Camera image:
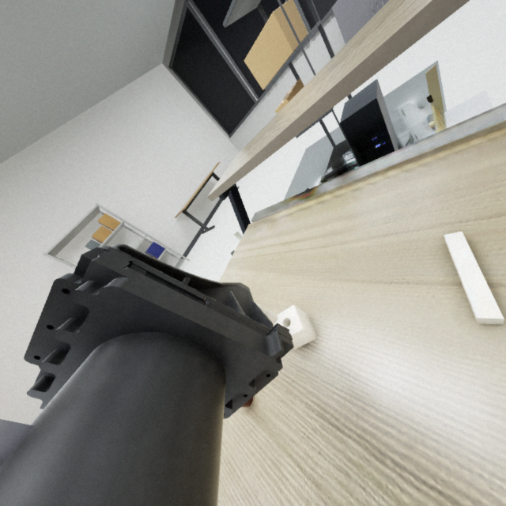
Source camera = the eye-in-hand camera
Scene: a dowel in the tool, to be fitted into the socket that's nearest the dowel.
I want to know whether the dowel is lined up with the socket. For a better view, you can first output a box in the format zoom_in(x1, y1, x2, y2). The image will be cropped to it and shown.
zoom_in(230, 280, 330, 380)
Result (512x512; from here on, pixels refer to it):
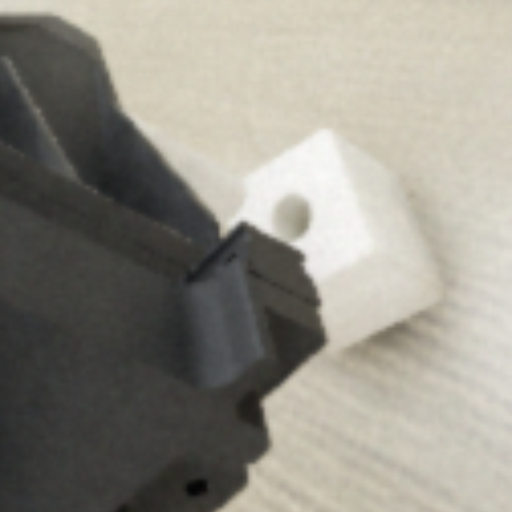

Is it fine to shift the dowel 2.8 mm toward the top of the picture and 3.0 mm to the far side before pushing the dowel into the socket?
Not yet. That move goes the wrong way. Swing the dowel's back end 14.2 degrees to the near side, pivoting on its leading end. Shift the dowel 2.8 mm toward the top of the picture and 3.0 mm to the near side. Then slide it straight in.
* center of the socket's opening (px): (289, 216)
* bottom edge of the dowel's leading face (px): (222, 220)
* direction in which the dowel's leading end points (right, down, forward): [0.80, 0.54, 0.26]
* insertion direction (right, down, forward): [0.69, 0.55, 0.48]
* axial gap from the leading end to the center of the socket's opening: 13.5 mm
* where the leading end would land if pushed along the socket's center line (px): (273, 223)
